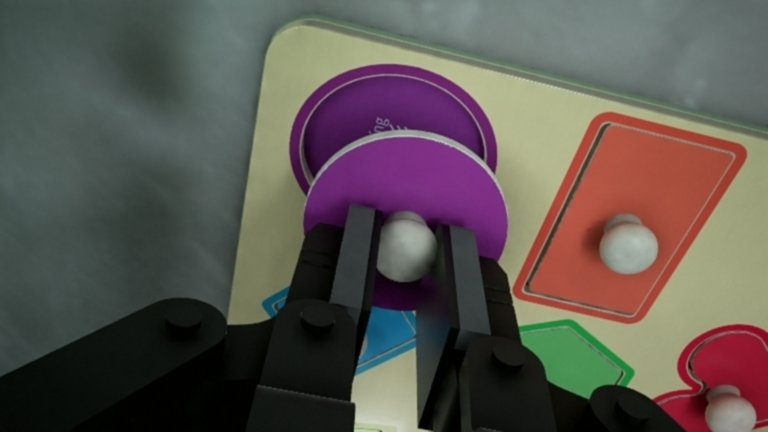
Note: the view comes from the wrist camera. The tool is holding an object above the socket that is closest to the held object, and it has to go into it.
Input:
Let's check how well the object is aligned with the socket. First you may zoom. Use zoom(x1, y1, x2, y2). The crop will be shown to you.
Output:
zoom(200, 12, 620, 432)
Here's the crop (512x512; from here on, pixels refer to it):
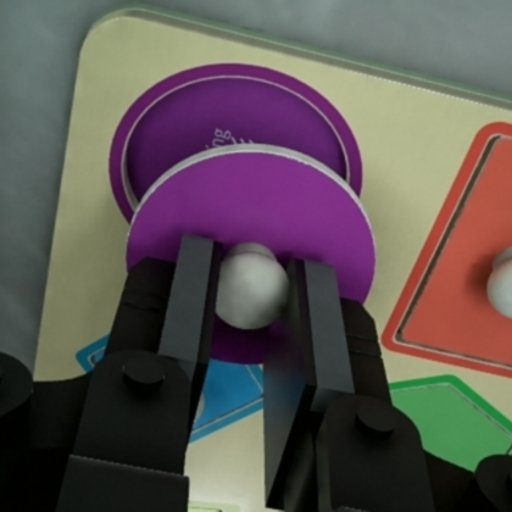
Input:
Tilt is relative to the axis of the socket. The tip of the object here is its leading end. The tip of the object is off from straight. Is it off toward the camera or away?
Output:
away
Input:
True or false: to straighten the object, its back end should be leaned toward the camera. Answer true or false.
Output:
false
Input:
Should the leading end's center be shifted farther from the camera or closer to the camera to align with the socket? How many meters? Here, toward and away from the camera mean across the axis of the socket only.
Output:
farther, 0.001 m
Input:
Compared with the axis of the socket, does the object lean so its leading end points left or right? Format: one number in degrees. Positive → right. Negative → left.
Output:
-2
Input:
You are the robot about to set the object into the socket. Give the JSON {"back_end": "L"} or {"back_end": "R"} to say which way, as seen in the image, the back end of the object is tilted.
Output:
{"back_end": "R"}
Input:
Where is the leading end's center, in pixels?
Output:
[250, 255]
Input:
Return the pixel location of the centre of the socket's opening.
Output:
[234, 179]
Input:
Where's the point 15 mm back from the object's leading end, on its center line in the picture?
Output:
[249, 304]
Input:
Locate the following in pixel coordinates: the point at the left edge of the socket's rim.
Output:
[122, 166]
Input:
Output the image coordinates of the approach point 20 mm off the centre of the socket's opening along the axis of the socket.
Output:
[226, 241]
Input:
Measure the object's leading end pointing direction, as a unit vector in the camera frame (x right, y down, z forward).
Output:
[0.04, -0.51, 0.86]
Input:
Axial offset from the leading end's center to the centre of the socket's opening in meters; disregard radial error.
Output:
0.024 m
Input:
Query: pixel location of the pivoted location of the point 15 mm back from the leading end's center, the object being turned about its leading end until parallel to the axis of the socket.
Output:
[244, 313]
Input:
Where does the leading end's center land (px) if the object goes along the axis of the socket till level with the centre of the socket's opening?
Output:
[257, 178]
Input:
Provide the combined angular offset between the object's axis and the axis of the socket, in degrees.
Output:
8°
